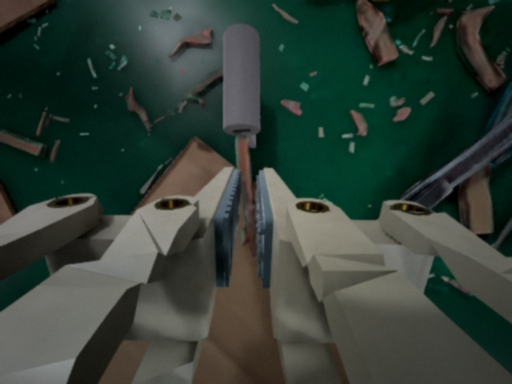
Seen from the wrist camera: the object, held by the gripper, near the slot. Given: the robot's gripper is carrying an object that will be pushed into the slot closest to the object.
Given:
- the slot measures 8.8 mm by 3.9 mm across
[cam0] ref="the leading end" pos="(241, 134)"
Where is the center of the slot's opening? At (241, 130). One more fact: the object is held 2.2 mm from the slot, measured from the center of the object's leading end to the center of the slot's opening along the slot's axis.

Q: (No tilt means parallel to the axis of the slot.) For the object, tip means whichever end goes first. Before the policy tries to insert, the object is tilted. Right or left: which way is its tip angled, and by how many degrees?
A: Left, 6 degrees
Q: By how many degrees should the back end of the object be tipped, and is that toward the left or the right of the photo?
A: 6°, toward the left.
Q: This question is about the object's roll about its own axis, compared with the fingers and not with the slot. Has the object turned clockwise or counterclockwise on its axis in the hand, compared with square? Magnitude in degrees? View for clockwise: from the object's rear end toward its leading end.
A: Unclear from this view: somewhere between 4° clockwise and 28° counterclockwise. I'd look again from closer, or from another side.
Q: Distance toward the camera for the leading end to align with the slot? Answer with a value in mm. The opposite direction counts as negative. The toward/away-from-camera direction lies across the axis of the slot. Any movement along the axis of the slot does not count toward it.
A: -2
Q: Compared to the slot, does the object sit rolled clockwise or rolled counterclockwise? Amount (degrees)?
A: Hard to tell from this view: somewhere between 12° clockwise and 19° counterclockwise. A closer look or another angle would help.
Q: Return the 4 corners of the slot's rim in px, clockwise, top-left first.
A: (232, 130), (250, 128), (251, 131), (234, 132)
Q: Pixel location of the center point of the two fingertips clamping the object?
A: (248, 191)
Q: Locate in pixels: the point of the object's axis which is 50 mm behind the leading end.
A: (252, 239)
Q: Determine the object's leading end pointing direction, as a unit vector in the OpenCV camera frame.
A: [-0.11, -0.99, 0.06]
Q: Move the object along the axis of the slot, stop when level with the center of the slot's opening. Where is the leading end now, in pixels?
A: (240, 129)
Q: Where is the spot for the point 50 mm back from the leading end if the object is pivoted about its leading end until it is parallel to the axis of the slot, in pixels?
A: (241, 240)
